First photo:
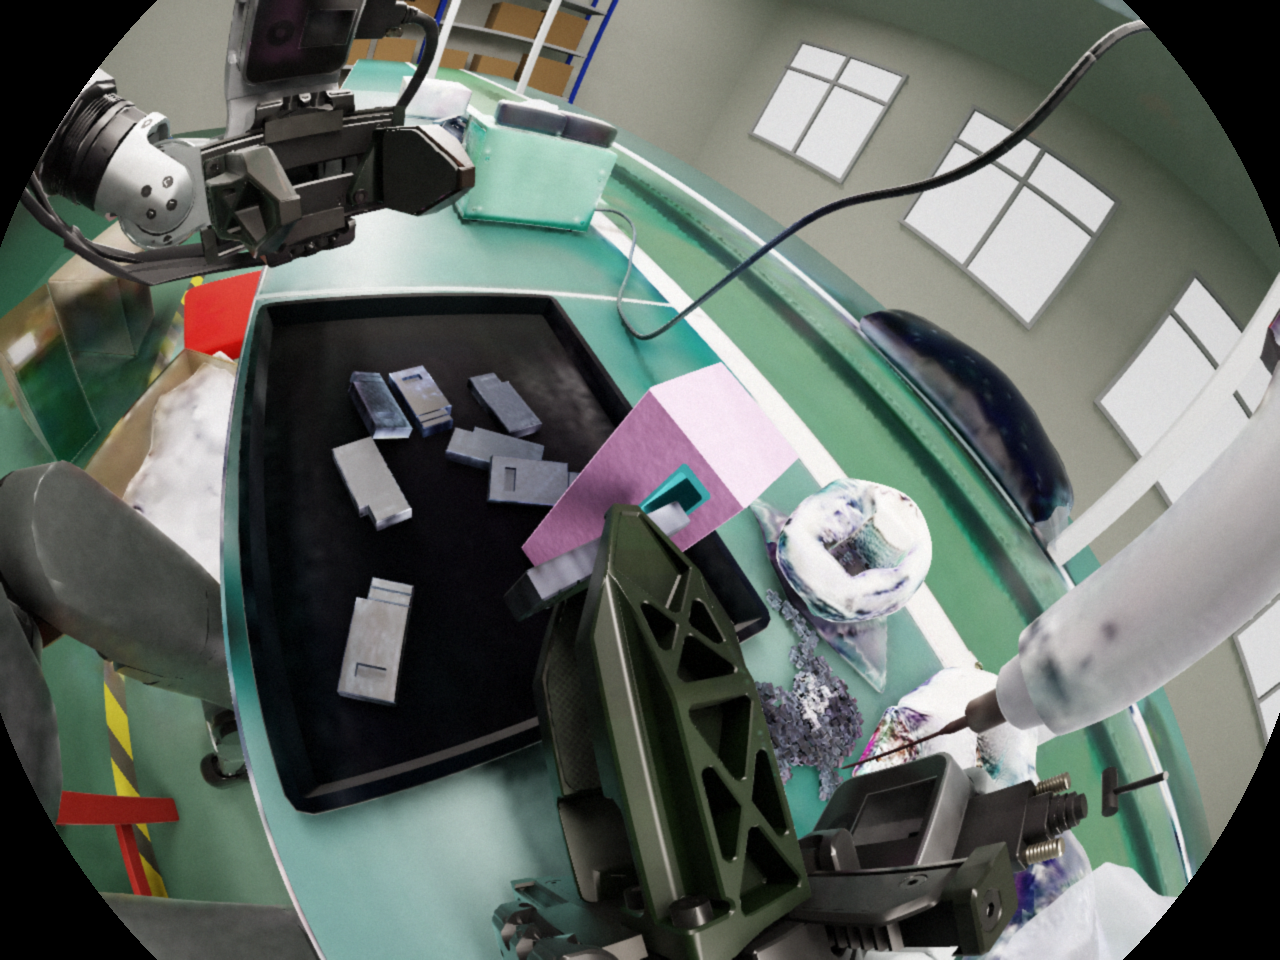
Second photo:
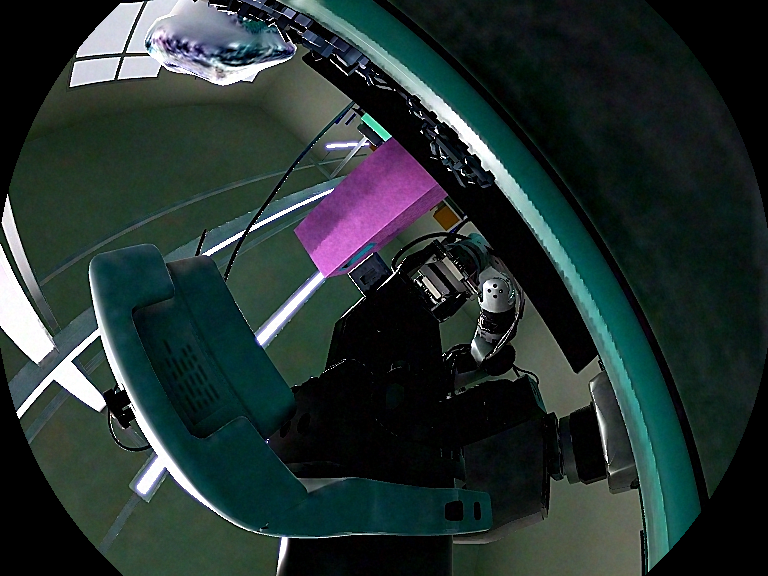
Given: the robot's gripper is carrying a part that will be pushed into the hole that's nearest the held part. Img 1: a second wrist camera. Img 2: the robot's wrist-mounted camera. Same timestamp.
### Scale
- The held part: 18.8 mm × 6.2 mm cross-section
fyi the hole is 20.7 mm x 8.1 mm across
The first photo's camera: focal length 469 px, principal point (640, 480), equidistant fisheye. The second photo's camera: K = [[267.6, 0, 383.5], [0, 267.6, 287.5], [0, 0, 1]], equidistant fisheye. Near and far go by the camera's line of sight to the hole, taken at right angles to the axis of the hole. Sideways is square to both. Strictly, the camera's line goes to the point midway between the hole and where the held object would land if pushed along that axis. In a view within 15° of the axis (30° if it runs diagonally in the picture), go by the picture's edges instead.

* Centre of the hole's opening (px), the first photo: (668, 505)
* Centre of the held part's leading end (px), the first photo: (661, 528)
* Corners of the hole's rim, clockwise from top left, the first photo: (637, 511), (681, 470), (703, 498), (655, 535)
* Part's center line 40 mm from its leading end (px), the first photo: (524, 598)
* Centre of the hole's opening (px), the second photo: (357, 257)
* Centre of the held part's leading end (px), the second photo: (361, 262)
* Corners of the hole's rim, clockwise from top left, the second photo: (341, 268), (367, 245), (373, 245), (347, 267)
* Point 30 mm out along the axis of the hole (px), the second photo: (388, 301)
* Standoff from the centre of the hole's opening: 4.9 mm
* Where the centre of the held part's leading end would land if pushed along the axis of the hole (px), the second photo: (356, 255)
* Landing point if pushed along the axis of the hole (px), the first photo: (673, 520)
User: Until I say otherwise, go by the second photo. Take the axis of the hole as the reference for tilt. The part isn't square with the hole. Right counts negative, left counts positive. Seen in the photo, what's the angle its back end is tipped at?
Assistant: -2.1°
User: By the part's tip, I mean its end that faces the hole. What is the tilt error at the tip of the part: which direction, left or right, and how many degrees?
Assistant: Left, 2.1°
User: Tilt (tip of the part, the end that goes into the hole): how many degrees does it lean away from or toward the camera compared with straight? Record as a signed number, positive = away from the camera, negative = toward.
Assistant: -6.6°
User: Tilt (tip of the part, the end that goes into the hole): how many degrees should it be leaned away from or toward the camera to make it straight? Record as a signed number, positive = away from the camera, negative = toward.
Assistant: 6.6°
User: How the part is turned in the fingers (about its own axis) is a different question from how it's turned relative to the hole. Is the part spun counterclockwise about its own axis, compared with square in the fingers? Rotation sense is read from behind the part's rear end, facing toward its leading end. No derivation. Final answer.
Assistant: No
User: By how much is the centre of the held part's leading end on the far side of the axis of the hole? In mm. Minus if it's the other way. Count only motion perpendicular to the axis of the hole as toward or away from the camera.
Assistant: -4.1
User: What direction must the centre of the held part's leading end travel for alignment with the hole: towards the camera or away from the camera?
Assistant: Away
